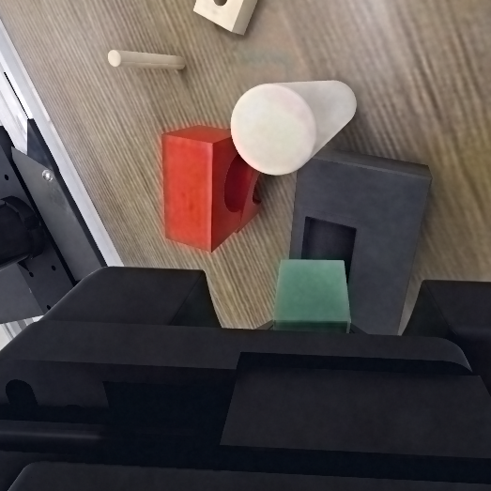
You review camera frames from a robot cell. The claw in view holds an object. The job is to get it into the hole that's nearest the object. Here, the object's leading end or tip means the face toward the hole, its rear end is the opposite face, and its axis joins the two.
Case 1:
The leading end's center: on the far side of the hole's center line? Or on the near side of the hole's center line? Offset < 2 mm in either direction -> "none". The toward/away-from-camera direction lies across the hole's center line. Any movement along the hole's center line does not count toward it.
none

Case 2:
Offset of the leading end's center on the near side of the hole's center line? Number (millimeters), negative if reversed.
+1.4
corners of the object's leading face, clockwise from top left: x=280, y=257, x=344, y=259, x=336, y=335, x=283, y=334
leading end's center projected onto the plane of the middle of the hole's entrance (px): x=324, y=264
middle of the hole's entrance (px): x=324, y=266
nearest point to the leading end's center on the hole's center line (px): x=311, y=302

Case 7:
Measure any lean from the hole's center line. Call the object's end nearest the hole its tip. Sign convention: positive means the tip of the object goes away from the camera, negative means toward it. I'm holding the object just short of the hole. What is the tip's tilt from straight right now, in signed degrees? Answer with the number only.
-9.2

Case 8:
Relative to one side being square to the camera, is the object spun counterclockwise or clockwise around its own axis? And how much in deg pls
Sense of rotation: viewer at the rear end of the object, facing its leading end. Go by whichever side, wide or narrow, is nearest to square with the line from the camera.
clockwise, 0.7°

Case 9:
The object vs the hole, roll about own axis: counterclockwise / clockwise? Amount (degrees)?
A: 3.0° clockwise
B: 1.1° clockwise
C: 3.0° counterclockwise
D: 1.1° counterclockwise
C
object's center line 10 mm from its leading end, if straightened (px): x=305, y=315
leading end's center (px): x=311, y=300

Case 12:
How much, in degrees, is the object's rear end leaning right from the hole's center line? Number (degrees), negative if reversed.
+18.9

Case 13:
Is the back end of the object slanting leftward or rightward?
It slants rightward.
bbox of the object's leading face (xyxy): [280, 257, 344, 335]
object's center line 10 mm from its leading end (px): x=310, y=320
